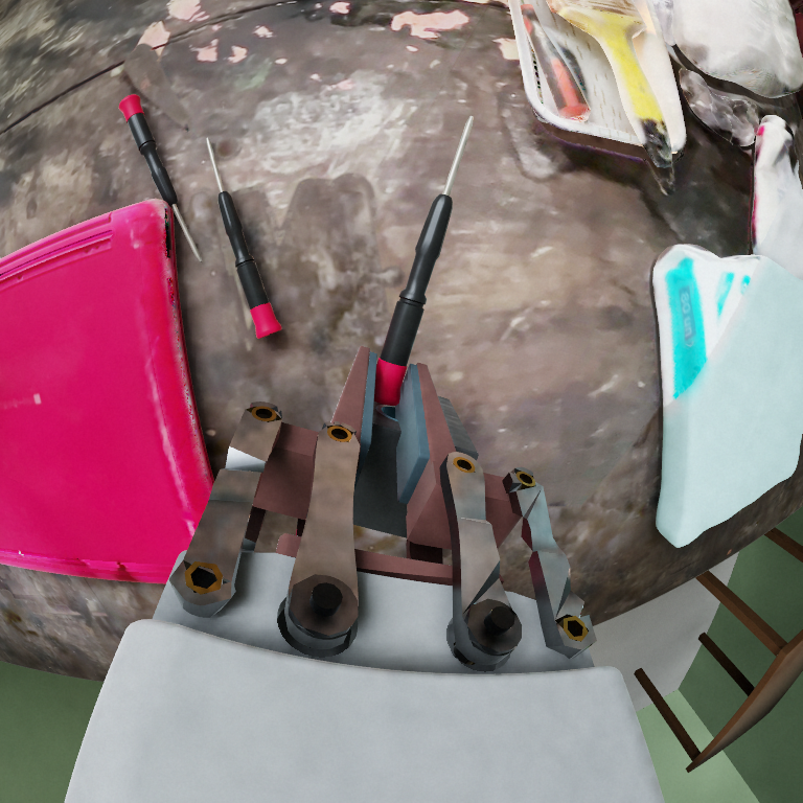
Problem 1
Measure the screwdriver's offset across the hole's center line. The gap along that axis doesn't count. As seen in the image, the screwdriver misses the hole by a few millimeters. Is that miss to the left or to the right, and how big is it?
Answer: To the left, 10.7 mm
